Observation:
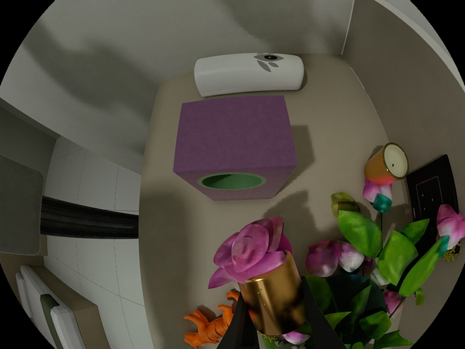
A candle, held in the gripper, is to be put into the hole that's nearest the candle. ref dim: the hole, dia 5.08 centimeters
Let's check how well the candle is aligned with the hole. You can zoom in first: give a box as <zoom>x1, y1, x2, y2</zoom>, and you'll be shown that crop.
<zoom>140, 109, 380, 349</zoom>
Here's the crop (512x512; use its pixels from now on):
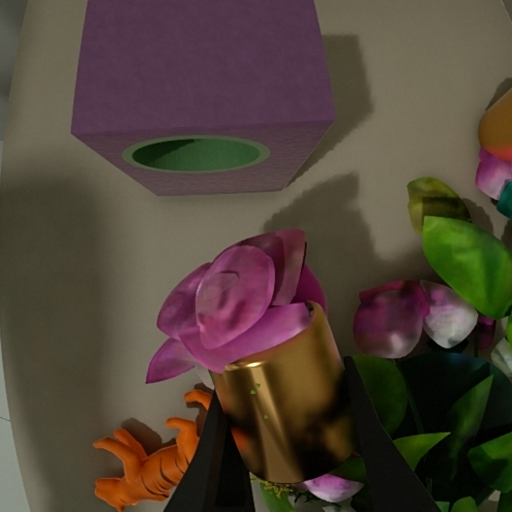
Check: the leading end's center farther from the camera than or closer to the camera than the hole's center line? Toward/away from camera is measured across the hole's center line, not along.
closer
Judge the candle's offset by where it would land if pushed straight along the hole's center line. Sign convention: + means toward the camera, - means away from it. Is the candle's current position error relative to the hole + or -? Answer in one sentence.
The error is +.
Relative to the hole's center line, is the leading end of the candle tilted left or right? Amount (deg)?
17 degrees left
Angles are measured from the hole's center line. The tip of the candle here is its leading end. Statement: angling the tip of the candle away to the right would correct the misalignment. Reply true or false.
true
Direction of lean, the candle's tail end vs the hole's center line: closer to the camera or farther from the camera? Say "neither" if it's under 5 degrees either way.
farther
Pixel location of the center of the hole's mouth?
(196, 157)
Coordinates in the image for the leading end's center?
(260, 325)
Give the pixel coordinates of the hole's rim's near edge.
(189, 138)
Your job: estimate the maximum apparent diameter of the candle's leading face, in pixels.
127
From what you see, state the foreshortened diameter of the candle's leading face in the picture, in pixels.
50
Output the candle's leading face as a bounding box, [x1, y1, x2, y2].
[200, 296, 321, 359]
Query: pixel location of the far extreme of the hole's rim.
(200, 171)
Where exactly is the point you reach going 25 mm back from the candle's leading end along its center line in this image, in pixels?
(279, 377)
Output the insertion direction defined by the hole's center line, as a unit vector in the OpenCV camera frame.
[-0.02, -0.96, 0.29]
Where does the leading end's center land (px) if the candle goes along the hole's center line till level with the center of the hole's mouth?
(254, 152)
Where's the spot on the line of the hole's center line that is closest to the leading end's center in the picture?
(199, 324)
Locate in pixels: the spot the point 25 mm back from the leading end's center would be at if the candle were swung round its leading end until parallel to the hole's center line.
(260, 386)
